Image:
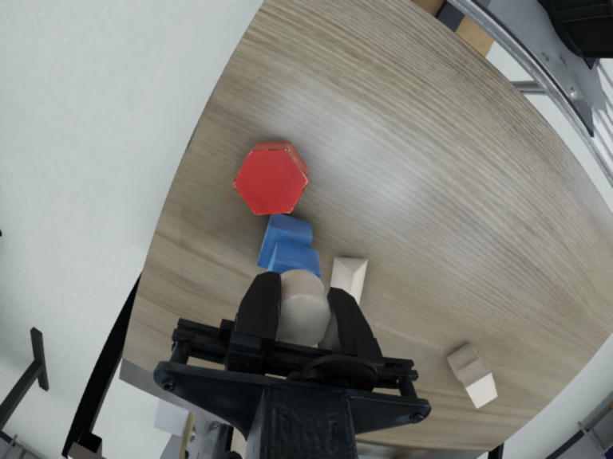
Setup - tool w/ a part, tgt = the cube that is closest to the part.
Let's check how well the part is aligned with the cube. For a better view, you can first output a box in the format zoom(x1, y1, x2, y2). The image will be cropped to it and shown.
zoom(240, 220, 370, 350)
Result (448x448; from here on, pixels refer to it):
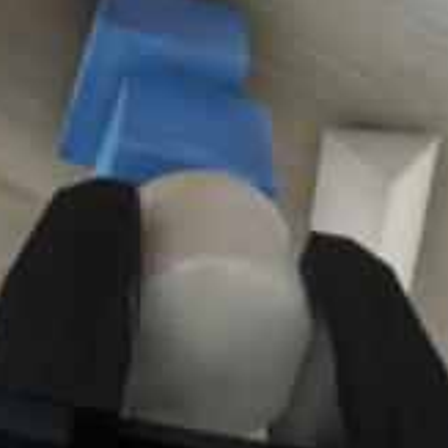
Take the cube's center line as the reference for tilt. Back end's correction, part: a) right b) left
b
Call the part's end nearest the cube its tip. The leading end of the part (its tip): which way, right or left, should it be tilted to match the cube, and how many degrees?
Right, 3°
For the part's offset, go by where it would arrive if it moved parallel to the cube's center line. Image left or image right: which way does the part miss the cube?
Image right
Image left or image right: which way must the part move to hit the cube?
Image left
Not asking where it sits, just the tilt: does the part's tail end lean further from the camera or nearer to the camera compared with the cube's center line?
nearer
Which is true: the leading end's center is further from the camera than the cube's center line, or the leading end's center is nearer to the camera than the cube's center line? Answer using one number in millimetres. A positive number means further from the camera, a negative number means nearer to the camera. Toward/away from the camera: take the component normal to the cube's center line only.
-2
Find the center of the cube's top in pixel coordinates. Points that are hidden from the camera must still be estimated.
[172, 235]
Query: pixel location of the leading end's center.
[196, 252]
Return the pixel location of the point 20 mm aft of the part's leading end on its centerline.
[203, 316]
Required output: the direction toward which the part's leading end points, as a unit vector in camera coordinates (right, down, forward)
[-0.08, -0.26, 0.96]
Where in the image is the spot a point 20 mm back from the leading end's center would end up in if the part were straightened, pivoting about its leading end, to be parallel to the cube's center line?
[197, 331]
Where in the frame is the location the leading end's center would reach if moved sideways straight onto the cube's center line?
[171, 263]
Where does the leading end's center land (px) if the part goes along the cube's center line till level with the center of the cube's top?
[196, 224]
